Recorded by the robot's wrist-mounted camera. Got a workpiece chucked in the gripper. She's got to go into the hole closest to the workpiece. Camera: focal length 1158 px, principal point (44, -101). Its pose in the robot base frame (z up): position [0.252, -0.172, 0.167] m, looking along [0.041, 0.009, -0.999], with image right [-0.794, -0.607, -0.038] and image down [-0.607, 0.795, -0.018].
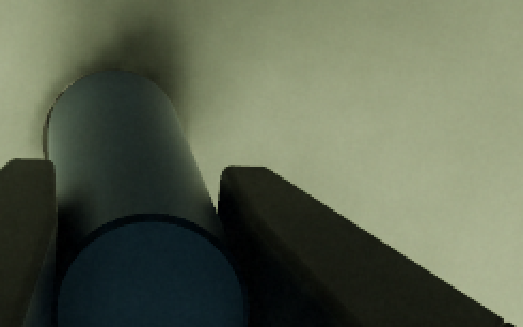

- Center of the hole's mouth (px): (110, 140)
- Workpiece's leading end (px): (113, 132)
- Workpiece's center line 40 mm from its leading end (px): (140, 264)
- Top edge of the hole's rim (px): (110, 71)
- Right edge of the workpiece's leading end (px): (178, 131)
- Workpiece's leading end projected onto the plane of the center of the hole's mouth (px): (112, 124)
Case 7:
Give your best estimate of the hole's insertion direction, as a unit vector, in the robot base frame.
[0.00, 0.00, -1.00]
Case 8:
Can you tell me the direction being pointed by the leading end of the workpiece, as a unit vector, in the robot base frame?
[0.10, -0.06, -0.99]
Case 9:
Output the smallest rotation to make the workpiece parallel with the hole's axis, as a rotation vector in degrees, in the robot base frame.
[4, 6, 0]
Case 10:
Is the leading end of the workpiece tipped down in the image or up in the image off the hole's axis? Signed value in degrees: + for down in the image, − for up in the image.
-6
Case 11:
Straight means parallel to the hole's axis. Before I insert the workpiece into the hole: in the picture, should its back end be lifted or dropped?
Lifted
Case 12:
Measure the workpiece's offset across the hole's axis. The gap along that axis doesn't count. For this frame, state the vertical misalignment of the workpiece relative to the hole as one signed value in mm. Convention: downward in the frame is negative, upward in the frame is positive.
+2 mm
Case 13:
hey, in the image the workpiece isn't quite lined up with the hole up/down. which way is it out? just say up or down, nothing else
up
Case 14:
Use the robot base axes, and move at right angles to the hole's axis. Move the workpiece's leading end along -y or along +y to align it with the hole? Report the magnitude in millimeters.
+y, 2 mm
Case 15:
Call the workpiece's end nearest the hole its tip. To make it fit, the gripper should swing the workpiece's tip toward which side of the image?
Right
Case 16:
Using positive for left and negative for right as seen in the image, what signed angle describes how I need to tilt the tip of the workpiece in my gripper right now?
-2°
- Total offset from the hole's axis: 2 mm
